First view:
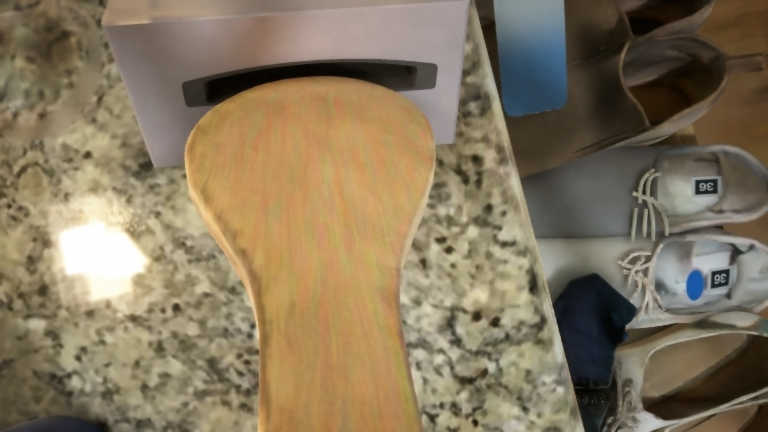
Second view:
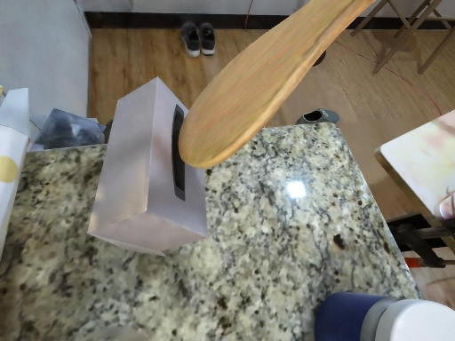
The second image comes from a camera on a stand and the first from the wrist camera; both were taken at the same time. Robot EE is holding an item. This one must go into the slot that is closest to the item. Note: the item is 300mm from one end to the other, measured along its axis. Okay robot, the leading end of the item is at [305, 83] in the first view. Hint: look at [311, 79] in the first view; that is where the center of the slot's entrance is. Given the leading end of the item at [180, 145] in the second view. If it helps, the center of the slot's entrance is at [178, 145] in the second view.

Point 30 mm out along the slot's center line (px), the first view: [316, 145]
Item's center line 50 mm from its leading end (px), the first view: [310, 157]
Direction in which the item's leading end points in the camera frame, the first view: [-0.13, -0.52, 0.84]
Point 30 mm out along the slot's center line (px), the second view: [217, 126]
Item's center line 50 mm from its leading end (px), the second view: [237, 97]
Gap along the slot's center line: 2.1 mm
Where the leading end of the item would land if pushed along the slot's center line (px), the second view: [177, 147]
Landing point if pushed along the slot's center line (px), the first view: [305, 79]
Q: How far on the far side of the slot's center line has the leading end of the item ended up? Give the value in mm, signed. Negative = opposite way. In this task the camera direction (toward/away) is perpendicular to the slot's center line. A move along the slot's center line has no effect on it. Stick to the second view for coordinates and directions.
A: -1.6
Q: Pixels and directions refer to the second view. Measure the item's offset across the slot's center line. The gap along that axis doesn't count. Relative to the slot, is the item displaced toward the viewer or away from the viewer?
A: Toward the viewer
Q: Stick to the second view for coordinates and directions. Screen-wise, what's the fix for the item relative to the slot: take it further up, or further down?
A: Take it further up on the screen.
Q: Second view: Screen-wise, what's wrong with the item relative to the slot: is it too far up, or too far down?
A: It's too far down on the screen.
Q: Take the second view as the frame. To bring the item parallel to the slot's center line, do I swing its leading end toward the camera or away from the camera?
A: Toward
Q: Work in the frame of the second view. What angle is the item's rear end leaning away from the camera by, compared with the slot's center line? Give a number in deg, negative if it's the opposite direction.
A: -10.9
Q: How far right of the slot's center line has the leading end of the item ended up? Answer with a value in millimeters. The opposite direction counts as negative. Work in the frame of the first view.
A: -1.9
